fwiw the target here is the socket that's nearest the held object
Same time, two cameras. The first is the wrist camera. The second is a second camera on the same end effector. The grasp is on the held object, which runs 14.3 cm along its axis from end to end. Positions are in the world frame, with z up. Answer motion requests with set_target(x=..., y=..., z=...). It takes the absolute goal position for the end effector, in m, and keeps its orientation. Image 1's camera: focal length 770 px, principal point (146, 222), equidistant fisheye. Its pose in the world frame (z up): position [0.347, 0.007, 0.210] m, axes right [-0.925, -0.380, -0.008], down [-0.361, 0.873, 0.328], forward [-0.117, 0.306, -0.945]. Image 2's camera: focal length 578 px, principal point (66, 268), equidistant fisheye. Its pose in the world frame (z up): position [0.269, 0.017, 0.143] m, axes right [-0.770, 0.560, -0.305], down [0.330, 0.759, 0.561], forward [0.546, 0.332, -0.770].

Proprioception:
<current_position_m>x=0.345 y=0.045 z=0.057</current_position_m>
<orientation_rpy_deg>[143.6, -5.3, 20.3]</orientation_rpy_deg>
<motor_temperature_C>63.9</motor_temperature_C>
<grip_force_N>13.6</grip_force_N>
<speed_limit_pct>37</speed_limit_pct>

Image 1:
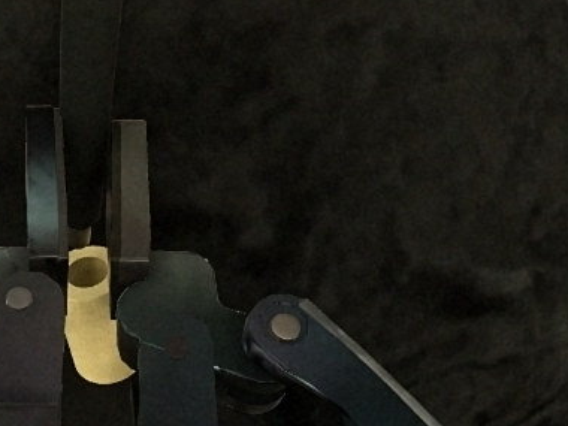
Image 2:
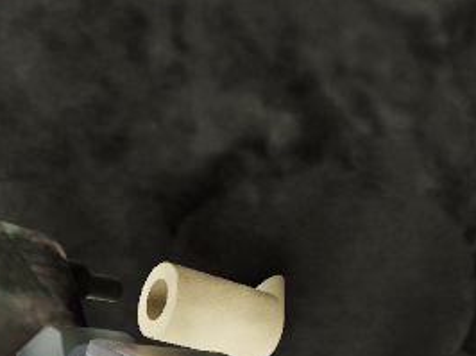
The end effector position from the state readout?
x=0.345 y=0.045 z=0.057
